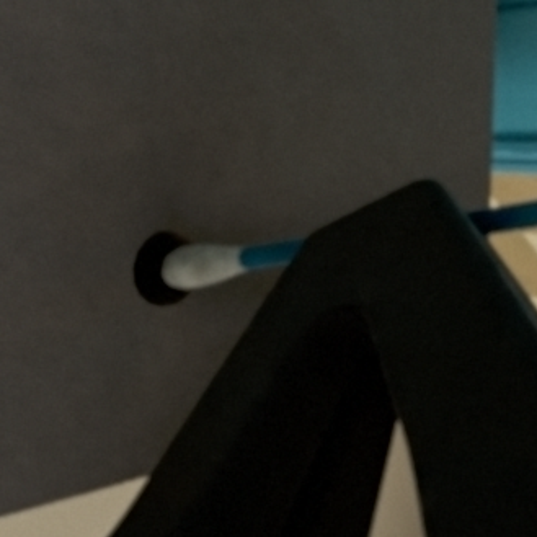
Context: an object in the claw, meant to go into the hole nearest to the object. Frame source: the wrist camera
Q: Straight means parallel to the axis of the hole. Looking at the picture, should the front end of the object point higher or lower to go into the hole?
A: higher
